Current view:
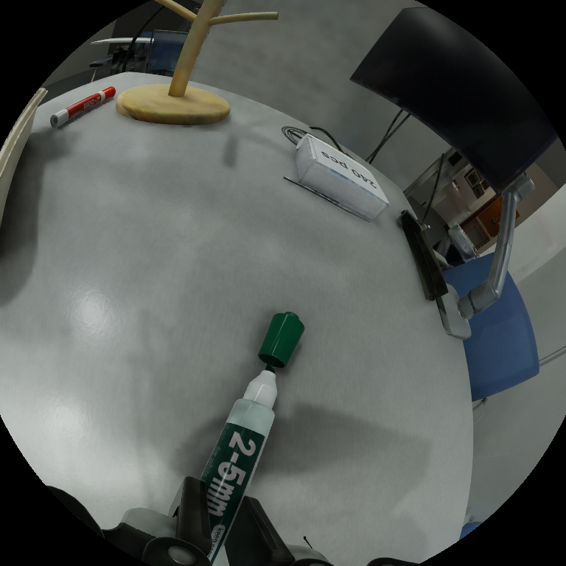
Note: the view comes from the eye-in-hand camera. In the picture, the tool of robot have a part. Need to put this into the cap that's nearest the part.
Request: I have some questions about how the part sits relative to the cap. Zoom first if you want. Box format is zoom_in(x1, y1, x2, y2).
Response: zoom_in(220, 330, 320, 430)
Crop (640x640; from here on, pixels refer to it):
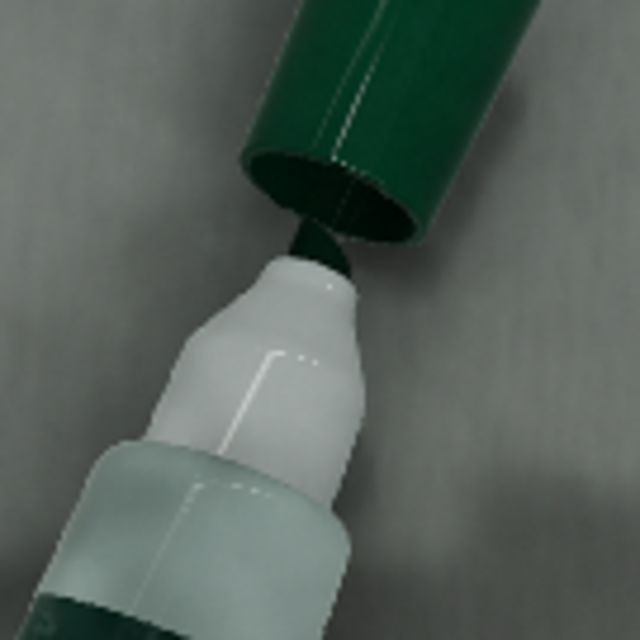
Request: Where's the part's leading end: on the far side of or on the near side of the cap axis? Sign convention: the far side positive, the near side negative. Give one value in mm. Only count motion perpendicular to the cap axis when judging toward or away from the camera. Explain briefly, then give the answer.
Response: Leading end at (319, 224), cap at (331, 199)
Gap along the axis ≈ 3.1 mm
Pushed straight in, it lands at (335, 188)
Its miss has a component of 11.6 px to the near side
Scale that way ≈ 4.38 px/mm
Offset = 11.6 / 4.38 = 2.6 mm
=> -2.6
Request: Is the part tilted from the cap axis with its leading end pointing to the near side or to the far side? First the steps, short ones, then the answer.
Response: If it were straight, the part would be seen about 72° from end-on
It's seen about 63° from end-on
Its back end leans 72 - 63 = 9° to the near side, so its leading end points to the far side
=> Far side
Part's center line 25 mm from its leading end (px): (197, 532)
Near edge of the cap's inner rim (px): (344, 171)
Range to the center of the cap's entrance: 10.6 cm
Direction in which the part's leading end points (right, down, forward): [0.28, -0.60, 0.75]
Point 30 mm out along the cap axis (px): (165, 559)
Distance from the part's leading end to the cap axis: 2.6 mm
